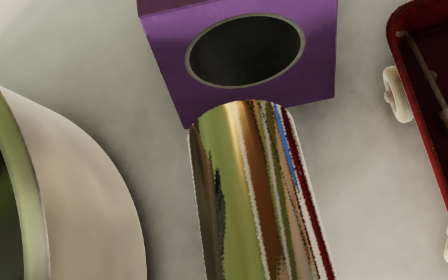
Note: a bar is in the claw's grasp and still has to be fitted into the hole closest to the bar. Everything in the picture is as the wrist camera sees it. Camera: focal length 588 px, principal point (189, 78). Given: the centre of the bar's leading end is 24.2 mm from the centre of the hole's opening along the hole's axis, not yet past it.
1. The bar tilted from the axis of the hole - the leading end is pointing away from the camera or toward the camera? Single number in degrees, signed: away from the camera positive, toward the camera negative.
5.5

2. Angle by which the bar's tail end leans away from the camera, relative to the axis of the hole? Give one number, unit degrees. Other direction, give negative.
-5.5

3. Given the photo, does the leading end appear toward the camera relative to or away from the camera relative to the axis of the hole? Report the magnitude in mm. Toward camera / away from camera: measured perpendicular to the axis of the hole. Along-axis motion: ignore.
Away, 0.2 mm
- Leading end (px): (240, 132)
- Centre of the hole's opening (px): (245, 53)
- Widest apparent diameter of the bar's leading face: 107 px
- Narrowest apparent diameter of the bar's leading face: 60 px
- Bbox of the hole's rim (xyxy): [189, 16, 300, 85]
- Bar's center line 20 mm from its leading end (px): (254, 200)
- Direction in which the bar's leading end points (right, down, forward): [-0.11, -0.76, 0.64]
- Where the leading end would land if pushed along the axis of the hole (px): (224, 58)
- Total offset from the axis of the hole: 5.9 mm
